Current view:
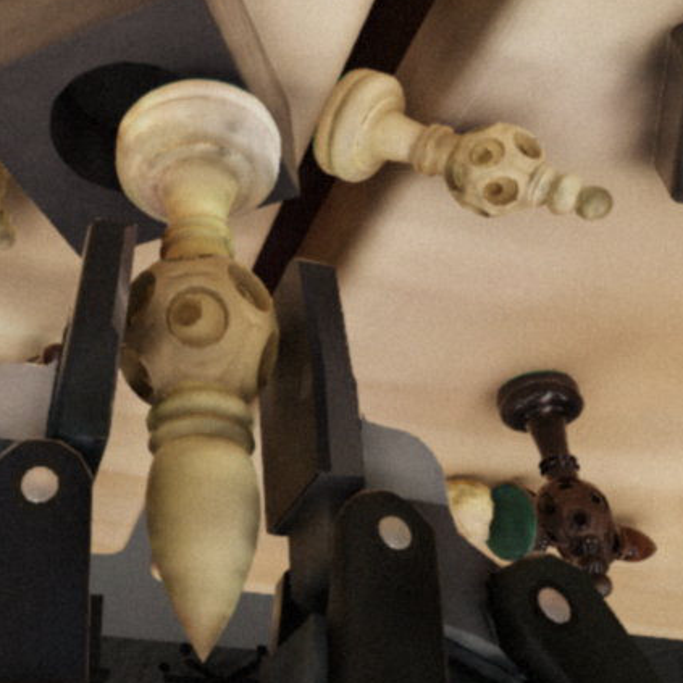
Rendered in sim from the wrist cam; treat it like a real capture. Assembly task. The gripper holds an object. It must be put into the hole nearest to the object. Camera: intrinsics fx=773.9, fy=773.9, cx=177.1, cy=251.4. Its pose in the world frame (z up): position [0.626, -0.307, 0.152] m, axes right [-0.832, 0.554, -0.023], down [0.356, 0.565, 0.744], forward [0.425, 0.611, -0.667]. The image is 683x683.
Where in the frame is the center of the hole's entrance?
(133, 133)
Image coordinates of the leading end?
(198, 142)
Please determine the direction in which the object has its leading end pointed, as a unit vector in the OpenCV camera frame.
[0.02, -0.75, 0.66]
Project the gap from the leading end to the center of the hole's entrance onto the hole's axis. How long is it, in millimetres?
6 mm
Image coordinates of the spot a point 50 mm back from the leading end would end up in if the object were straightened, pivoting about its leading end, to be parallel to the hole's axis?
(196, 362)
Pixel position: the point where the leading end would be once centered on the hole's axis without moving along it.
(131, 152)
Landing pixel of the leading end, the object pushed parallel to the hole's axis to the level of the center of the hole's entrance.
(198, 123)
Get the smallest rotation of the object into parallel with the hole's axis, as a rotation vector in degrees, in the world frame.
[0, 0, 0]
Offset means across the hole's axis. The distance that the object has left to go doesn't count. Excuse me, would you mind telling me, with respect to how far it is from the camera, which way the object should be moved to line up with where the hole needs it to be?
Farther from the camera
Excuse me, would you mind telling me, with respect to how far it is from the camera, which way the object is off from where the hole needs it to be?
Too near the camera
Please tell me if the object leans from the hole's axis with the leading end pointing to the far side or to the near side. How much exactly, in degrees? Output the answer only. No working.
near side, 0.4°
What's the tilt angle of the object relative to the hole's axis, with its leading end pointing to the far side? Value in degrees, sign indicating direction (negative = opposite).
-0.4
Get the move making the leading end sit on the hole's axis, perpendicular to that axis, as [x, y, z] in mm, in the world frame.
[12.1, -4.9, 0.0]
